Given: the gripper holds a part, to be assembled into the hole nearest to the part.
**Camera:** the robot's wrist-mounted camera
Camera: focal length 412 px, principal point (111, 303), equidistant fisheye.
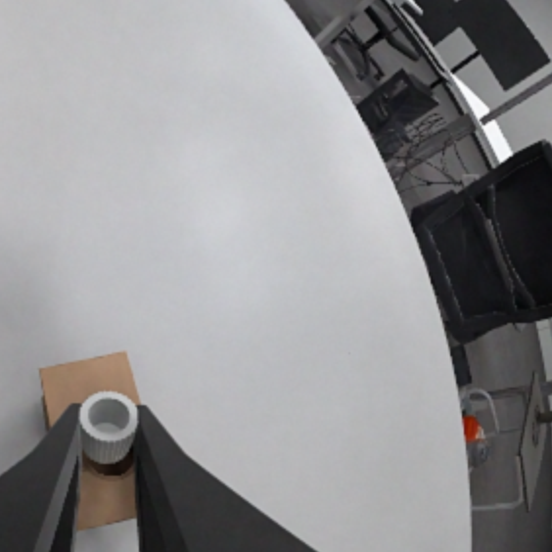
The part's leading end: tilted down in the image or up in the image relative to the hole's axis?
down
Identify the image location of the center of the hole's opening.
(111, 450)
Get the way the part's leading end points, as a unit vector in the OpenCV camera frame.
[-0.07, 0.73, 0.68]
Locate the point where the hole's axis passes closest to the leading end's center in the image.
(112, 445)
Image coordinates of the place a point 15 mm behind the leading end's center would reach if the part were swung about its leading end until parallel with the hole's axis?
(106, 433)
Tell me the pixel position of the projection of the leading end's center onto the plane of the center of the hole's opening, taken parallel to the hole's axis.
(104, 448)
